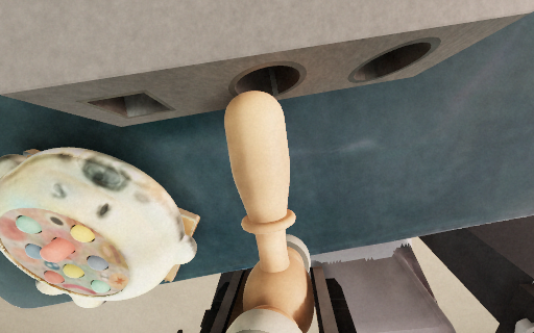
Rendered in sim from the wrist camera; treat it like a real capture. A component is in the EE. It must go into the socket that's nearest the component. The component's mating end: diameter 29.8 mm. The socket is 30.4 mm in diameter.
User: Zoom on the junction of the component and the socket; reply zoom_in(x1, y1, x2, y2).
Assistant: zoom_in(90, 20, 380, 310)
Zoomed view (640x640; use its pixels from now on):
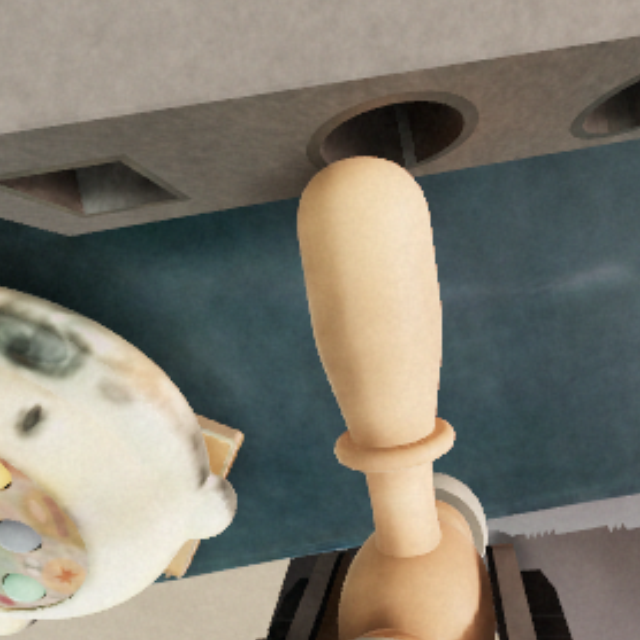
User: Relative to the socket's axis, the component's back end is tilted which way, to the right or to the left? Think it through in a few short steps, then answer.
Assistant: Leading end at (355, 164)
50 mm back along its center line: (386, 380)
If it were straight, that would be at (397, 378)
The difference has a component of 11.3 px to the left
At about 4.29 px/mm, that's 11.3 / 4.29 = 2.6 mm
Its back end leans asin(2.6 / 50) = 3° that way, so its leading end points to the right
Final answer: left
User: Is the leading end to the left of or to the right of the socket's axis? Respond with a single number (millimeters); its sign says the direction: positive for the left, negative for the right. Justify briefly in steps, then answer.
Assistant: Leading end at (355, 164), socket at (392, 142)
Gap along the axis ≈ 0.8 mm
Pushed straight in, it lands at (354, 160)
Its miss has a component of 40.1 px to the left
Scale that way ≈ 4.56 px/mm
Offset = 40.1 / 4.56 = 8.8 mm
Final answer: 8.8
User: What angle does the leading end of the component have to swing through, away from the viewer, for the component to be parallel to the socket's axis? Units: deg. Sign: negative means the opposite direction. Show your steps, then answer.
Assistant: If it were straight, the component would be seen about 69° from end-on
It's seen about 69° from end-on
Its back end leans 69 - 69 = 0°
Final answer: 0
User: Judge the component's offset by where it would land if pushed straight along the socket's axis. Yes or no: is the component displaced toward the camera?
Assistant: No
